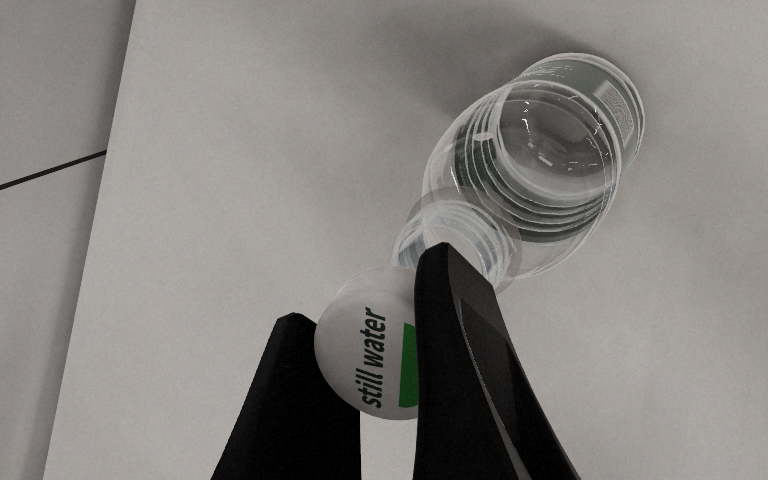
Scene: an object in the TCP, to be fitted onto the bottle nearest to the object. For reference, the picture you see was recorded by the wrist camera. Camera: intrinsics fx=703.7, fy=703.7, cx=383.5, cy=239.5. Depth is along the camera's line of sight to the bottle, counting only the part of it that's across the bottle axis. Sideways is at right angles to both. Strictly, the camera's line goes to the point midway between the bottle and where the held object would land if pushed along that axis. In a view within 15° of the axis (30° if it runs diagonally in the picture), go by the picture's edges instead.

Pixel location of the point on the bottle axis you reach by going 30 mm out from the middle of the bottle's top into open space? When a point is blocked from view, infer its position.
(386, 328)

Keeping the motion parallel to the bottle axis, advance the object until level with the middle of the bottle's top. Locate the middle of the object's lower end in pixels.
(435, 288)

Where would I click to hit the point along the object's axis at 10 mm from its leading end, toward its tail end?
(384, 354)

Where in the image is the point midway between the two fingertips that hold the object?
(380, 311)

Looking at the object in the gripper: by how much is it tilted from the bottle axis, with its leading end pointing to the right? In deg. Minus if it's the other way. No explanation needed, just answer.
-6

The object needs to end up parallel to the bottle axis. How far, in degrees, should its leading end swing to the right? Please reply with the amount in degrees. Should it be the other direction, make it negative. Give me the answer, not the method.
6

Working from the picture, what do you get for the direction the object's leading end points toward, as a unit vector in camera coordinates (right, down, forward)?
[0.32, -0.40, 0.86]

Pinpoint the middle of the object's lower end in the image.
(399, 330)

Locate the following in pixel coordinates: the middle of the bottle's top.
(437, 271)

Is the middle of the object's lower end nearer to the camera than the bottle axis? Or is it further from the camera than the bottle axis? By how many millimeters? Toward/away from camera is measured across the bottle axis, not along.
further, 4 mm

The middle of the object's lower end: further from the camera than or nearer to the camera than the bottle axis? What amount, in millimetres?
further, 4 mm

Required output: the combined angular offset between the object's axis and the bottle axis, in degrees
6 degrees
